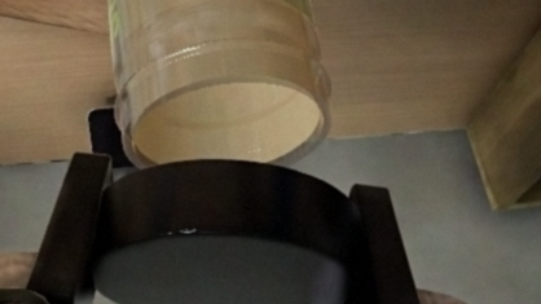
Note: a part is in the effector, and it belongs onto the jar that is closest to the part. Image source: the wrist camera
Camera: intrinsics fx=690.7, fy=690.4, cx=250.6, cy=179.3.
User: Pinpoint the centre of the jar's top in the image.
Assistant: (228, 137)
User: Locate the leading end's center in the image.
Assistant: (227, 223)
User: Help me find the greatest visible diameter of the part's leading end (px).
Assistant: 266 px
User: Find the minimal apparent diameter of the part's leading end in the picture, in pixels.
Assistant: 112 px
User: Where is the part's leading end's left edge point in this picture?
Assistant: (97, 222)
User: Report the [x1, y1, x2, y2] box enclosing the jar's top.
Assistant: [123, 76, 333, 184]
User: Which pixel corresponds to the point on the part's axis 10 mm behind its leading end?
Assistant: (225, 272)
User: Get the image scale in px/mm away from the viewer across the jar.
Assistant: 2.3
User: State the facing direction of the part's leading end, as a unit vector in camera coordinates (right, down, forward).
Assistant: [0.03, -0.88, 0.47]
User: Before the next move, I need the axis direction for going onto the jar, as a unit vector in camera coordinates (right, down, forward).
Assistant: [-0.14, -0.89, 0.43]
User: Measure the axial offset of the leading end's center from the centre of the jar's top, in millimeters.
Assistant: 23 mm
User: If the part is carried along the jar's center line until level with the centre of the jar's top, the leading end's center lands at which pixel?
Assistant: (213, 122)
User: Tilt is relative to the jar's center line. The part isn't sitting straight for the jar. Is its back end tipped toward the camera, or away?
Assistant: Toward
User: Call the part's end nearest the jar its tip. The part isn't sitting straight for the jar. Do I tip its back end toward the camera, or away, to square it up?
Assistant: Away
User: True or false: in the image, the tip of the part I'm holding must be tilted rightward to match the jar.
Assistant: False
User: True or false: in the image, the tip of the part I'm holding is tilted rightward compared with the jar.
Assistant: True
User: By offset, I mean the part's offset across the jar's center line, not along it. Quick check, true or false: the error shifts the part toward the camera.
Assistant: True
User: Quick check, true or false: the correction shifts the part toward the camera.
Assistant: False
